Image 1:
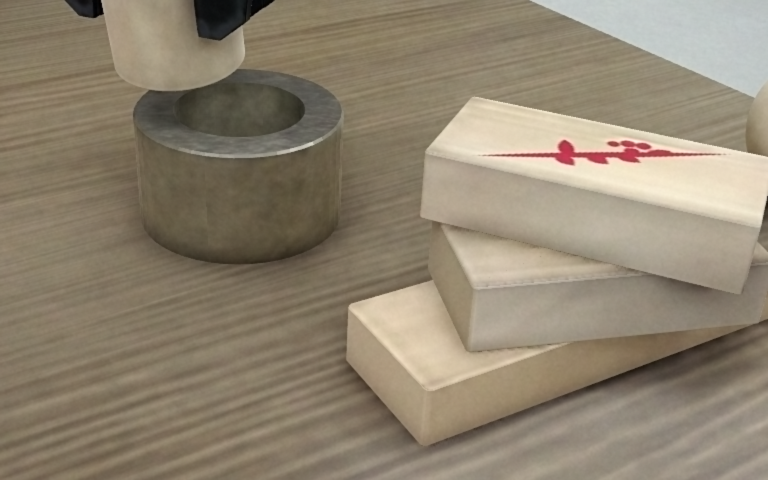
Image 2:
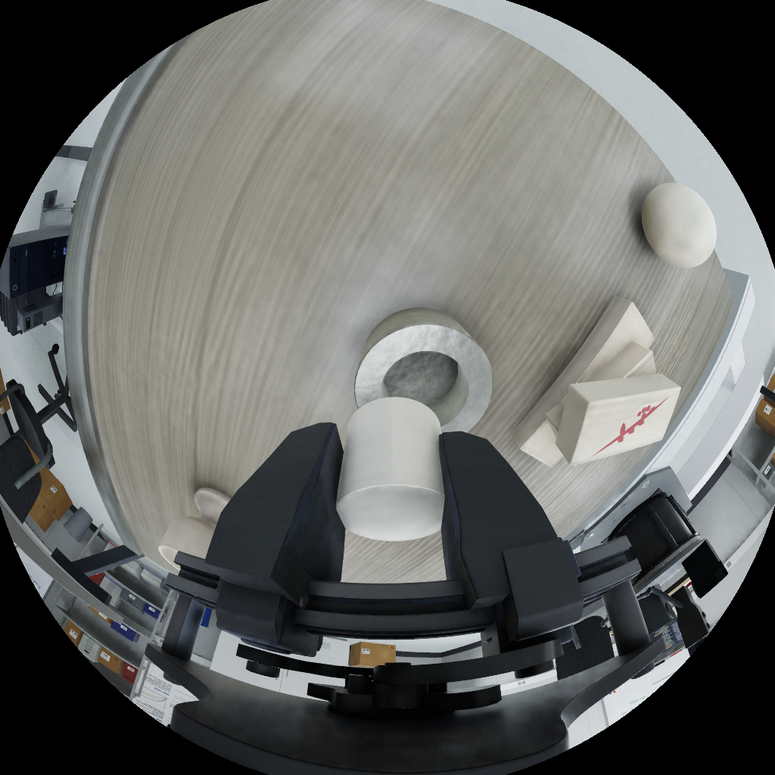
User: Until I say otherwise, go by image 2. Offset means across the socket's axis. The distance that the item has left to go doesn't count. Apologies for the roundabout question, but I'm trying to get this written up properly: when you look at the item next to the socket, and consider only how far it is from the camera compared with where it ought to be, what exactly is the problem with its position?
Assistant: It's too far from the camera
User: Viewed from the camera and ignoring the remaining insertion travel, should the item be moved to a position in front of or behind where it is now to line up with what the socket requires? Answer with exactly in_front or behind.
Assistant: in_front
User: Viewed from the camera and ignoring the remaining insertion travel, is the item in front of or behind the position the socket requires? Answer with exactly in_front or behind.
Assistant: behind
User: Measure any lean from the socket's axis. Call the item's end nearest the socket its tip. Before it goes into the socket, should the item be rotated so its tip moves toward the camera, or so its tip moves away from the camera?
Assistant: It should be rotated so its tip moves away from the camera.
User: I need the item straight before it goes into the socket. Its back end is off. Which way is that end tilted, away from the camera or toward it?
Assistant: Away from the camera.
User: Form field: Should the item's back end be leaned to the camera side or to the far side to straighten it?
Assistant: The back end should be leaned 8.9° to the camera side.
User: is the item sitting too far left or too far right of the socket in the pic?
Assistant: too far left
